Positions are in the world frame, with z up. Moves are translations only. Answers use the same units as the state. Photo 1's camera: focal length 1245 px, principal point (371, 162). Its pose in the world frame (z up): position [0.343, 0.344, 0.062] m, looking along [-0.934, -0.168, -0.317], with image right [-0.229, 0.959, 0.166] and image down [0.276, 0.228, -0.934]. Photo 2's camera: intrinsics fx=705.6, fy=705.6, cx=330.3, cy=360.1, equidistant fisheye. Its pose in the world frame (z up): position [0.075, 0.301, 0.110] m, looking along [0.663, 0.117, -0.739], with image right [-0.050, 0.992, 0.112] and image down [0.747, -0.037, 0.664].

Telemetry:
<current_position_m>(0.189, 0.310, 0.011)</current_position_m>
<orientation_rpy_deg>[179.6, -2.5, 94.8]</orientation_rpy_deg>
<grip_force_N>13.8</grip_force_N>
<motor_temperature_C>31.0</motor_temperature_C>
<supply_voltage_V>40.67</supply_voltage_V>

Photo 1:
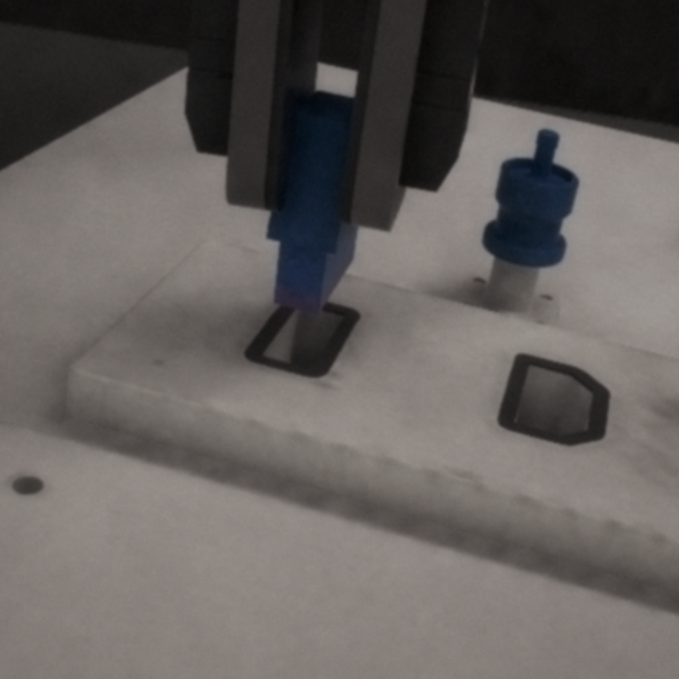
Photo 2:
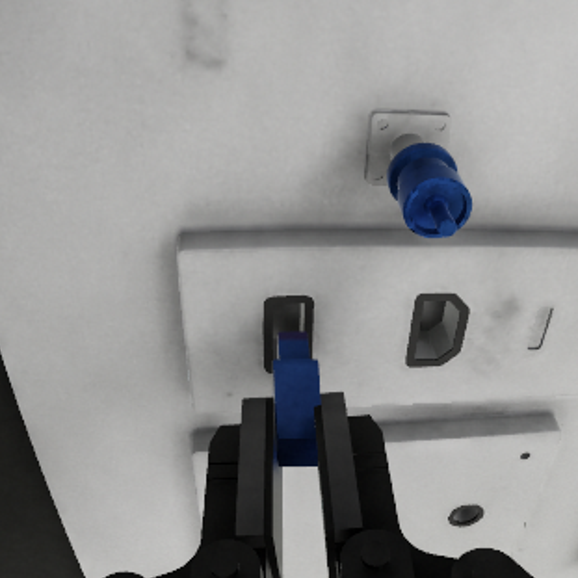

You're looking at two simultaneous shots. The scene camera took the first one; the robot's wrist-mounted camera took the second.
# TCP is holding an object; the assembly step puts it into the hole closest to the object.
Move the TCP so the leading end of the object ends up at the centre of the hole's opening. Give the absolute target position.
(0.189, 0.310, 0.003)
